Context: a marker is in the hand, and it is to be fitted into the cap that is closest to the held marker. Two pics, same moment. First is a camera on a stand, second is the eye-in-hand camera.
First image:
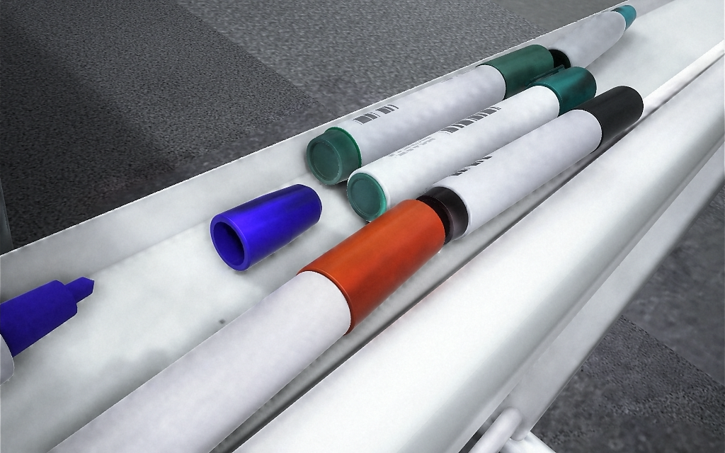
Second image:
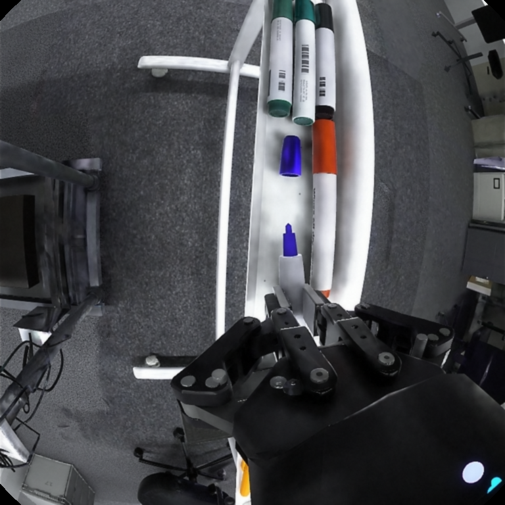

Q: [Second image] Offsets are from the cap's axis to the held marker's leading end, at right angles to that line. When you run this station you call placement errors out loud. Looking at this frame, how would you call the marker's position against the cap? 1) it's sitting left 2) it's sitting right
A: 2

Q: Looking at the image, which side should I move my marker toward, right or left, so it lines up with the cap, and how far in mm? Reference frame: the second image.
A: Left, 1 mm

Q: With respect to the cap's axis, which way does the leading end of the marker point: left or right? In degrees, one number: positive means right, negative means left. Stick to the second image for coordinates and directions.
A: -9

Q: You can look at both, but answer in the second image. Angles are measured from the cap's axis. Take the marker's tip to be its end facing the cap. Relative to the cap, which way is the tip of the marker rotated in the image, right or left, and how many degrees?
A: Left, 9 degrees

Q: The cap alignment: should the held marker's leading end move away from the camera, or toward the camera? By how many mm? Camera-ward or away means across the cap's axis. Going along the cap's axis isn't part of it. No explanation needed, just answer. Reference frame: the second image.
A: away, 7 mm
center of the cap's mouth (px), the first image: (228, 243)
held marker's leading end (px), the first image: (94, 280)
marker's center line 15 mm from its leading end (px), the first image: (25, 319)
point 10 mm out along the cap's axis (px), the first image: (194, 261)
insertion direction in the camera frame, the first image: [0.65, -0.39, 0.65]
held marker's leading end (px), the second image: (288, 222)
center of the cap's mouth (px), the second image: (290, 175)
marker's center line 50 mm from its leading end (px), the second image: (292, 294)
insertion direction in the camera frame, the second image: [0.06, -0.98, -0.17]
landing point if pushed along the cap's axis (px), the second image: (291, 173)
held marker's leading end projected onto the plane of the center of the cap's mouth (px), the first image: (224, 218)
